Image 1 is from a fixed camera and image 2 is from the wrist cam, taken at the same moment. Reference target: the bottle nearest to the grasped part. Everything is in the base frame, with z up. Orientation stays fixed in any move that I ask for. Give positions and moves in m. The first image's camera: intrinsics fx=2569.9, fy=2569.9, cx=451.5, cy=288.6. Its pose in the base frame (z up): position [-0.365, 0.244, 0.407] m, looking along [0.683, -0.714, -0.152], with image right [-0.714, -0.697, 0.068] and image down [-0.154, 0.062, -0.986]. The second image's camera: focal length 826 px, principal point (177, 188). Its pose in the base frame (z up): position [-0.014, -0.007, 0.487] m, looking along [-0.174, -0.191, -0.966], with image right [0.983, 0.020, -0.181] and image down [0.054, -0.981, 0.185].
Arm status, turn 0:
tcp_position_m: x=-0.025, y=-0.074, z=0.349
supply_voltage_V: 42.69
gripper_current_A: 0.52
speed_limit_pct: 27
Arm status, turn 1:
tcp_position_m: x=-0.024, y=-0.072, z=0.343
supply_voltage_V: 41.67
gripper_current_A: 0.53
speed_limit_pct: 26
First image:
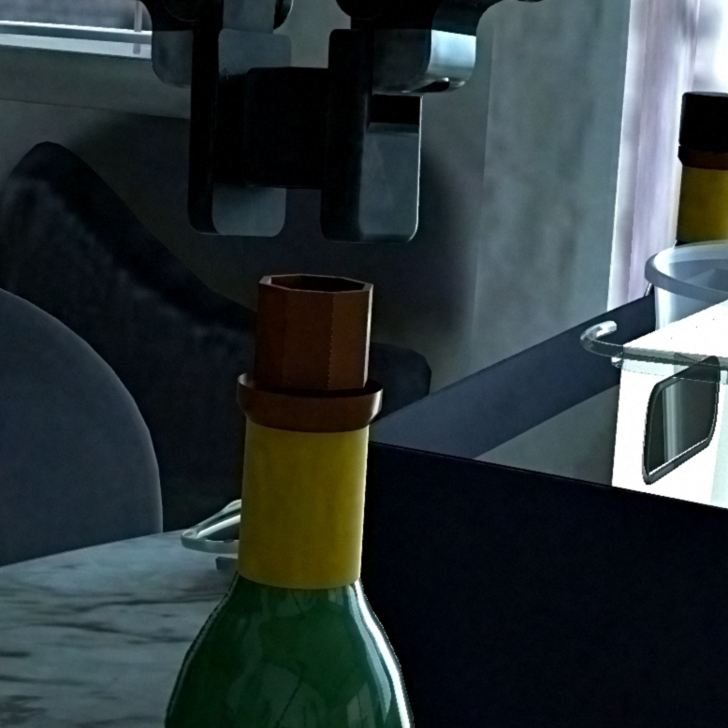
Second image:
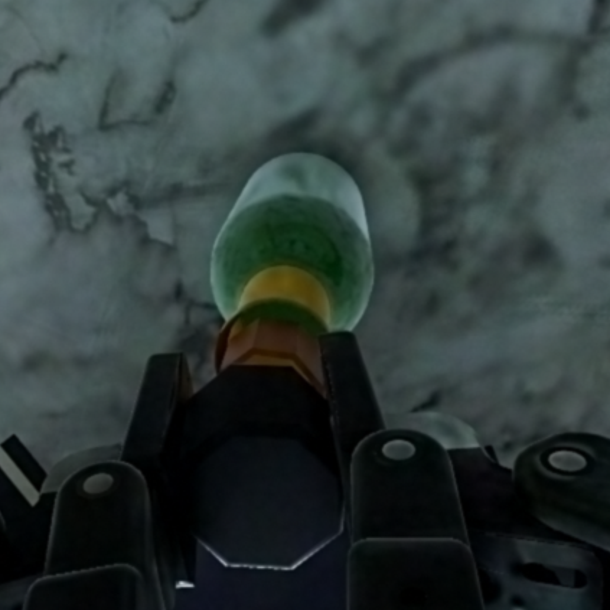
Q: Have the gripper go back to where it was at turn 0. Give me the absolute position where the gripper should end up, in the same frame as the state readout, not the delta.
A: x=-0.025, y=-0.074, z=0.349

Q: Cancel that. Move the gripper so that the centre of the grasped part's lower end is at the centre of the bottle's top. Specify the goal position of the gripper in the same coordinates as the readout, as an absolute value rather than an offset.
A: x=-0.023, y=-0.075, z=0.325

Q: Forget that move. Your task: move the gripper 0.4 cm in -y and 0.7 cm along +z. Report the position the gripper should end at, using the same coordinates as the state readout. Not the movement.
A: x=-0.024, y=-0.076, z=0.350
